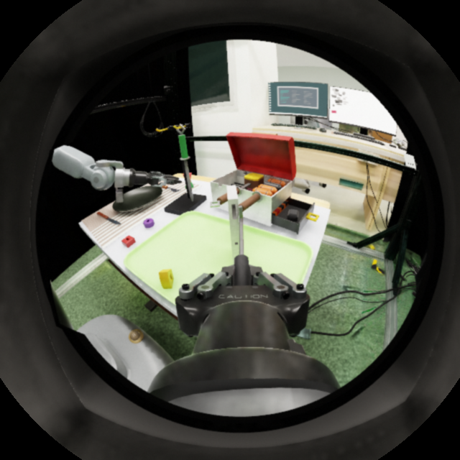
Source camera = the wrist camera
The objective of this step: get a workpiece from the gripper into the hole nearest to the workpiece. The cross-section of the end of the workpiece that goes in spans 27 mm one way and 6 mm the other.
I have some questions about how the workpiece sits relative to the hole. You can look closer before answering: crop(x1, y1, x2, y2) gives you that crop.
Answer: crop(190, 170, 290, 270)
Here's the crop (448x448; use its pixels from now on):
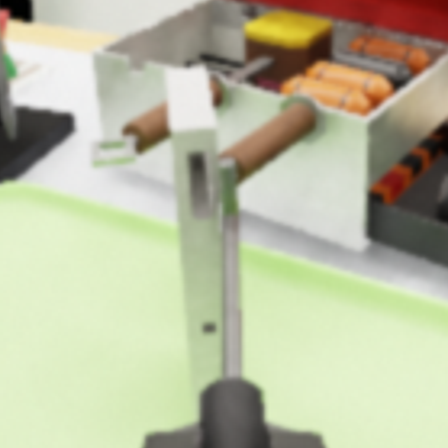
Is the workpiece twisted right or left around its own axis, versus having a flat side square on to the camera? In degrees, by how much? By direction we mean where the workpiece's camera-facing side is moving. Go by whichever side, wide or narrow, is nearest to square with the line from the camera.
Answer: left, 3°
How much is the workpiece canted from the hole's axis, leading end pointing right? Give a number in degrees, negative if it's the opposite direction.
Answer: +5
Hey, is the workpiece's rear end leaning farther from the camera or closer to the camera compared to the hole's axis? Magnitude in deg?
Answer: farther, 4°
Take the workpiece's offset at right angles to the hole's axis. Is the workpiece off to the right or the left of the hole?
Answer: It's off to the right.
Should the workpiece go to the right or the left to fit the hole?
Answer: It should go to the left.
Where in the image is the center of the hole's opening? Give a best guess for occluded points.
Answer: (200, 186)
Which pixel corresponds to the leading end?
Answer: (229, 188)
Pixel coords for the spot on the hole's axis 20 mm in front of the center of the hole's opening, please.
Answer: (204, 216)
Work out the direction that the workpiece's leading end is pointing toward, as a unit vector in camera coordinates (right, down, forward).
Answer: [0.04, -0.64, 0.77]
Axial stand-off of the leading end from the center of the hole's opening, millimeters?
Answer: 3 mm
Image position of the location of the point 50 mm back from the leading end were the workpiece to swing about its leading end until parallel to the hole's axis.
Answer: (243, 269)
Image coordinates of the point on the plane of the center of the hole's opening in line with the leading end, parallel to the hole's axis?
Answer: (228, 183)
